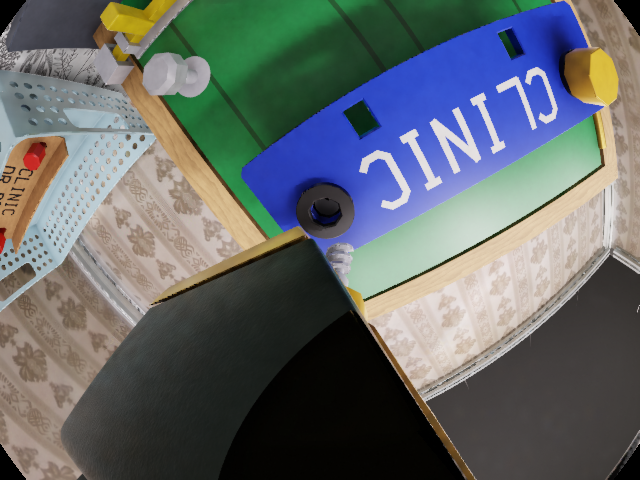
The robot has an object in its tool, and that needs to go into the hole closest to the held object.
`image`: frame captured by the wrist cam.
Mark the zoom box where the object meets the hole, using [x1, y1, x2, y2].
[280, 160, 410, 290]
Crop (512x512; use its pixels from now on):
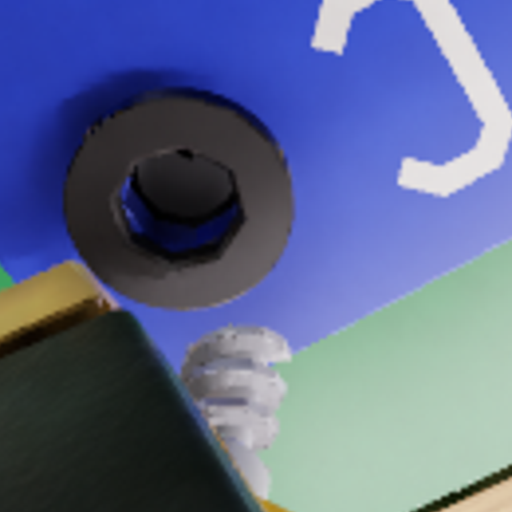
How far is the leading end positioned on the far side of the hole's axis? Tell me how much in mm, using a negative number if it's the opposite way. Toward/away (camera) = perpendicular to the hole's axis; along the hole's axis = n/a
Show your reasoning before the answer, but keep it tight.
Leading end at (240, 347), hole at (177, 209)
Gap along the axis ≈ 9.7 mm
Pushed straight in, it lands at (241, 300)
Its miss has a component of 84.3 px away from the camera
Scale that way ≈ 8.62 px/mm
Offset = 84.3 / 8.62 = 9.8 mm
Final answer: 9.8
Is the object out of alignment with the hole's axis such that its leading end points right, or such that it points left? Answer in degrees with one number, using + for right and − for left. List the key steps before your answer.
Leading end at (240, 347)
10 mm back along its center line: (223, 416)
If it were straight, that would be at (237, 403)
The difference has a component of 12.0 px left
At about 11.0 px/mm, that's 12.0 / 11.0 = 1.1 mm
Its tail end leans asin(1.1 / 10) = 6° that way, so its leading end points right
Final answer: 6
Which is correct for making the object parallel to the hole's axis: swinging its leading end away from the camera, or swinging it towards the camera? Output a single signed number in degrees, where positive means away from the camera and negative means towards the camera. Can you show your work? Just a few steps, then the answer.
Leading end at (240, 347)
10 mm back along its center line: (223, 416)
If it were straight, that would be at (237, 403)
The difference has a component of 15.6 px away from the camera
At about 9.13 px/mm, that's 15.6 / 9.13 = 1.7 mm
Its tail end leans asin(1.7 / 10) = 10° that way, so its leading end points towards the camera
Final answer: 10
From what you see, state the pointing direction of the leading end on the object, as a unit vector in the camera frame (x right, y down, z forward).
[0.21, -0.61, 0.77]
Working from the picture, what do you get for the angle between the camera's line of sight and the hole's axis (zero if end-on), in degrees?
23 degrees
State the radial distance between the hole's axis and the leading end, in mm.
12.4 mm
